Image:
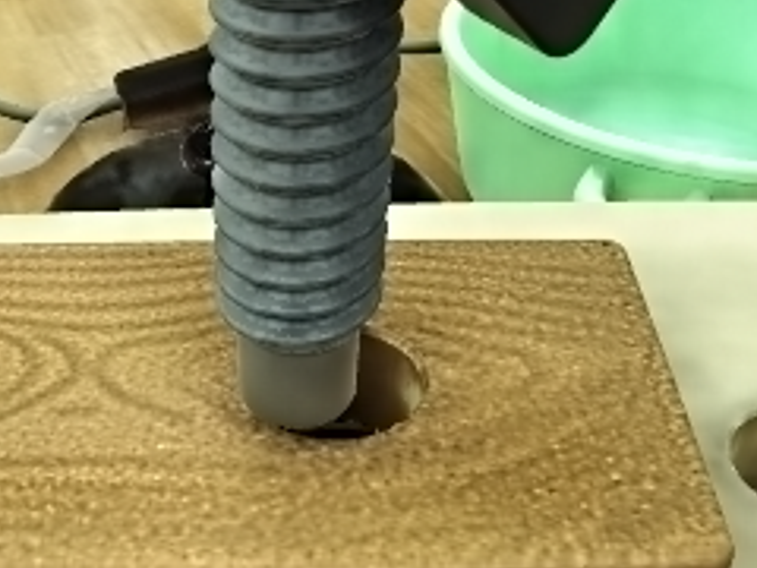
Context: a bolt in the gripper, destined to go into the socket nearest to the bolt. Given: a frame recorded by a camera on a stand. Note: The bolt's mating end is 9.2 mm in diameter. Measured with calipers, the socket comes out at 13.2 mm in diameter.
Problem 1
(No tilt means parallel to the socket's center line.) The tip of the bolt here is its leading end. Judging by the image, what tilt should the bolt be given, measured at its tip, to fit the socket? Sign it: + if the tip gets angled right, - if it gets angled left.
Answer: 1.8°

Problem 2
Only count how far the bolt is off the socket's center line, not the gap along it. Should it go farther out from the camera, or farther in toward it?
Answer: Farther out from the camera, 4.0 mm.

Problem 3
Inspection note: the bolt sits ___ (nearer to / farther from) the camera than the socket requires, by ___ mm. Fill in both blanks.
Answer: Nearer to, 4.0 mm

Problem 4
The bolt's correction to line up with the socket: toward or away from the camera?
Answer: Away

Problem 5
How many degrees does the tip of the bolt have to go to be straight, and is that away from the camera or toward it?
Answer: 4.9°, toward the camera

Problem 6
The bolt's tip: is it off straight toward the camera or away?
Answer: Away, by 4.9°.

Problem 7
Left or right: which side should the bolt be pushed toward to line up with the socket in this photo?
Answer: right

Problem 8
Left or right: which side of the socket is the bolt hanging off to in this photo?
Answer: left
